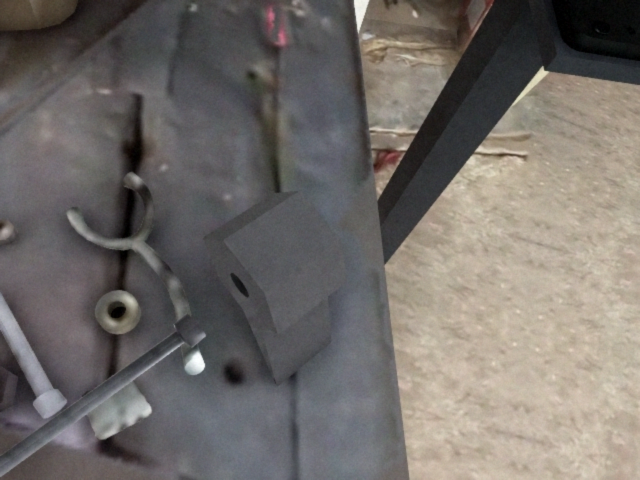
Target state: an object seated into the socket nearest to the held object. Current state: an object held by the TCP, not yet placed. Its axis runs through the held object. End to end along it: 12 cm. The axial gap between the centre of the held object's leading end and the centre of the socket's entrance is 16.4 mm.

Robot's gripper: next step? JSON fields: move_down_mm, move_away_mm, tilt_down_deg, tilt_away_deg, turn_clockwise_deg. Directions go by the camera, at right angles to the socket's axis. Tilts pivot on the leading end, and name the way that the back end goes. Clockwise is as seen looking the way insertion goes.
{"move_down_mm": -2.0, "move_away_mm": 7.3, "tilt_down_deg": -1, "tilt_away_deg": -4, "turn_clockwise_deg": 0}

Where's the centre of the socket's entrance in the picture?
(239, 285)

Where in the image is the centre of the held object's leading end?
(197, 323)

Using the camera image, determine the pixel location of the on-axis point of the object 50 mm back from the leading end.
(8, 462)

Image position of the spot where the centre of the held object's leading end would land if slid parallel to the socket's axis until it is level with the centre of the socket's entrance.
(249, 287)

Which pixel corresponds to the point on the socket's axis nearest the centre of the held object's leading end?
(189, 319)

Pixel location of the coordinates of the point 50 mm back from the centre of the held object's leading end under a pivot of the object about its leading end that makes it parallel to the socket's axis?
(1, 461)

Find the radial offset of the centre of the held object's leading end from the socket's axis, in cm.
0.76 cm
